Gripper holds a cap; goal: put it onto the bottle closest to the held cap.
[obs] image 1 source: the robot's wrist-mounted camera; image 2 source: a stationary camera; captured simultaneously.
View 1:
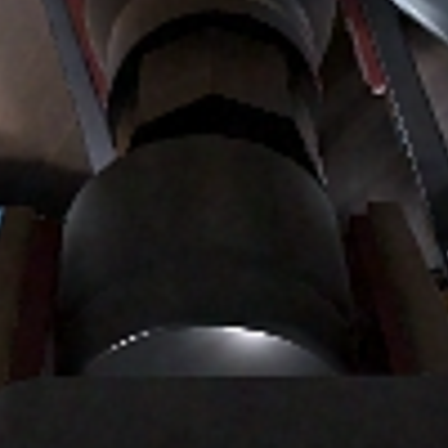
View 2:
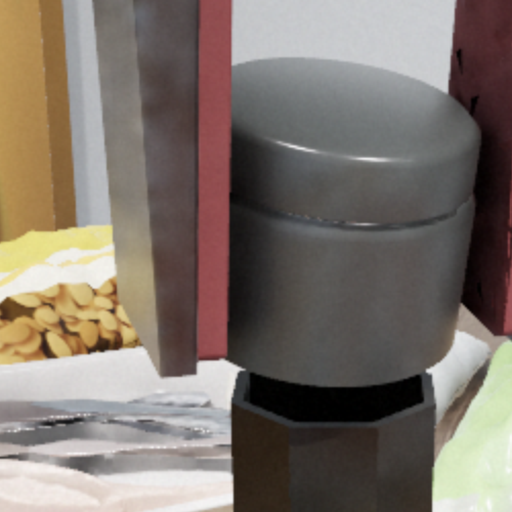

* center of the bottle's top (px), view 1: (217, 192)
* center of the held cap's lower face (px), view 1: (199, 248)
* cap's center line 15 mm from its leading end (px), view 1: (204, 342)
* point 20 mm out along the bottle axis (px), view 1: (221, 279)
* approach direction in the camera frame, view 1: [0.04, -0.47, 0.88]
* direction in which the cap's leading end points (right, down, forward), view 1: [0.01, -0.63, 0.78]
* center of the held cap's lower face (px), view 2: (324, 317)
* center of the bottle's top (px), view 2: (335, 387)
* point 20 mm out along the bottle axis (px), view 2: (336, 230)
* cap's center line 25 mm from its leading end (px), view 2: (343, 118)
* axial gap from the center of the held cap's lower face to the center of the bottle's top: 10.0 mm
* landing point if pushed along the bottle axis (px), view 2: (323, 395)
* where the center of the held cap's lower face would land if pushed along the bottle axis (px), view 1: (199, 207)
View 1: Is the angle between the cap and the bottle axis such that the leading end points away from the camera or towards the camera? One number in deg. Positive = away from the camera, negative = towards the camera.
-11
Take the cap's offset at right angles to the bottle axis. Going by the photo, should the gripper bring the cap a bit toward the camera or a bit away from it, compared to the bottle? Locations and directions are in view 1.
A bit toward the camera, 1.9 mm.
